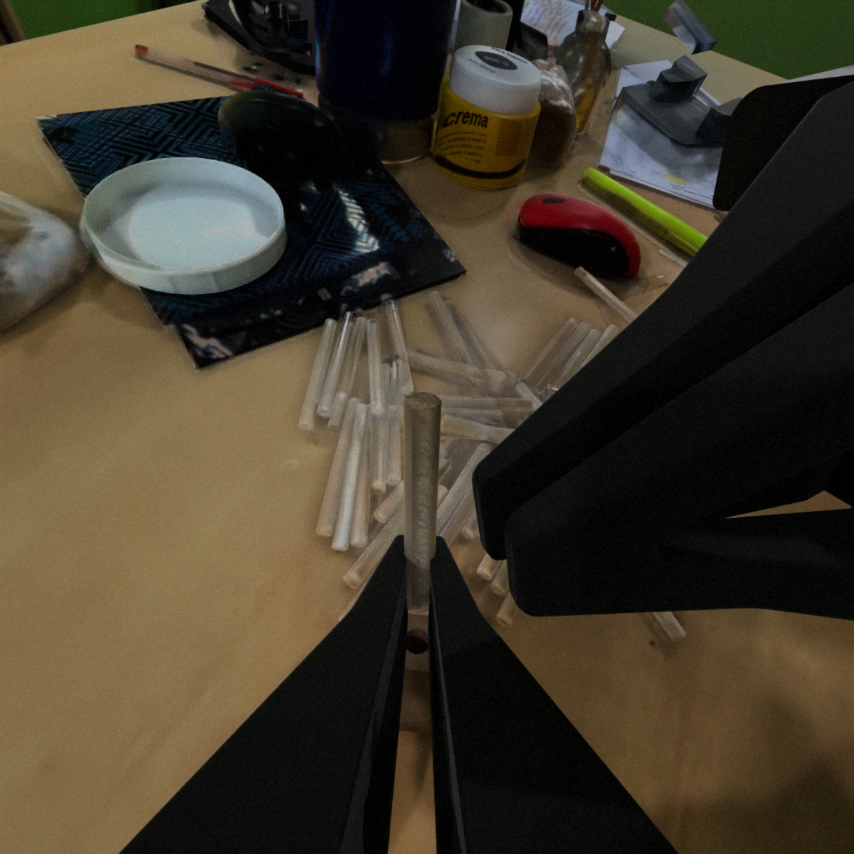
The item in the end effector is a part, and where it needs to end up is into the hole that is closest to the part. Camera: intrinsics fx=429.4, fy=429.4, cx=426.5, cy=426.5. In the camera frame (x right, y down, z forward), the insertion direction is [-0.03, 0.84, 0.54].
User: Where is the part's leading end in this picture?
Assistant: (419, 602)
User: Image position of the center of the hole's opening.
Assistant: (417, 641)
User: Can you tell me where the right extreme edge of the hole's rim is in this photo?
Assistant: (430, 641)
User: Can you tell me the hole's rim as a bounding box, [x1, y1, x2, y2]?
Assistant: [403, 628, 430, 654]
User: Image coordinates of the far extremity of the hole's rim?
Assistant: (417, 628)
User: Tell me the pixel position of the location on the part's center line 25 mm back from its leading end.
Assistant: (420, 521)
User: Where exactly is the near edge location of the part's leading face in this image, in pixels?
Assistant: (418, 614)
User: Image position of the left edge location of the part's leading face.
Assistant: (404, 601)
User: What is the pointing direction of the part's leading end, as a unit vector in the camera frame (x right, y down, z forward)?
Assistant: [-0.02, 0.87, 0.49]
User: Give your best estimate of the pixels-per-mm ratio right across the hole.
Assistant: 3.5
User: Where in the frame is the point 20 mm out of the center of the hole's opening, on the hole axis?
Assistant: (418, 597)
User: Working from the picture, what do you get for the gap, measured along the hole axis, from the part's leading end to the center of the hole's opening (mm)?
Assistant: 26.4
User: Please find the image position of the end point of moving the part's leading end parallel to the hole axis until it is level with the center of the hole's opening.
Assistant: (416, 662)
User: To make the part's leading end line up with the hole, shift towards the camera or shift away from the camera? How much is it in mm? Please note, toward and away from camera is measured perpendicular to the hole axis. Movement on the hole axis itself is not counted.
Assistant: 5.9 mm away
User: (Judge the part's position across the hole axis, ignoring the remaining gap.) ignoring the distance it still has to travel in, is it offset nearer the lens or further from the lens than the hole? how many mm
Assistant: nearer the lens, 5.9 mm
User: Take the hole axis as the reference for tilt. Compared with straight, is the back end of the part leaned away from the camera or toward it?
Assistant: Away from the camera
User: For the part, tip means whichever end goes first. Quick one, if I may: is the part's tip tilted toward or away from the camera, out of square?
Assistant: Toward
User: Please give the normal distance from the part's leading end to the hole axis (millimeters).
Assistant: 6.0
